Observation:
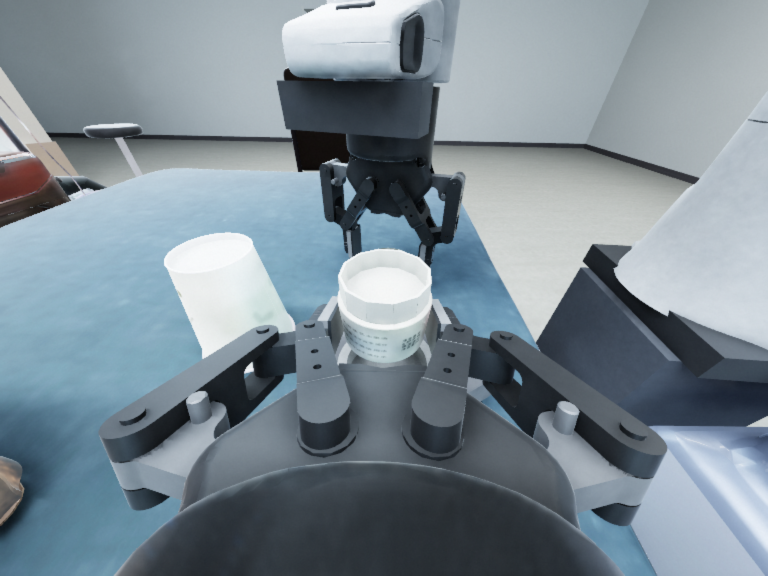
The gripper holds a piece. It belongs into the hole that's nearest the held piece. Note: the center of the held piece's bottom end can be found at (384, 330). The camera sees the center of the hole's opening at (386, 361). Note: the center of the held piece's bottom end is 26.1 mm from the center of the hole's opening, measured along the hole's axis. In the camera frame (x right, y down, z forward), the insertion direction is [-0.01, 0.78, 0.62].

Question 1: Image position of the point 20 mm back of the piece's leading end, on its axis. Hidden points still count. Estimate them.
(384, 307)

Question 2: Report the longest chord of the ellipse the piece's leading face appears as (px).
79

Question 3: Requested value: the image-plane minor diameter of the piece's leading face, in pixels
60

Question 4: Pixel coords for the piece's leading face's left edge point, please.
(345, 329)

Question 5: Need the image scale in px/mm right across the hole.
1.5

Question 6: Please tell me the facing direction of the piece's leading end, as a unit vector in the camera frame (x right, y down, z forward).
[-0.01, 0.78, 0.63]

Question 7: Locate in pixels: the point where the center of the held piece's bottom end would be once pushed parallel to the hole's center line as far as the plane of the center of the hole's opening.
(383, 356)

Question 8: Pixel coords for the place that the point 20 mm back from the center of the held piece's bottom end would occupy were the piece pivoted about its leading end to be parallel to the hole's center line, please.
(384, 306)

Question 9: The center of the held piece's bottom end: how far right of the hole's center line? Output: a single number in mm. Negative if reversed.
-2

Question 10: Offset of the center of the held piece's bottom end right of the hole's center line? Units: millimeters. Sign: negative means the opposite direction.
-2

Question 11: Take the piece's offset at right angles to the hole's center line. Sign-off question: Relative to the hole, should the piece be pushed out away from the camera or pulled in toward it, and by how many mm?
In toward the camera, 4 mm

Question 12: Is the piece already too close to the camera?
No
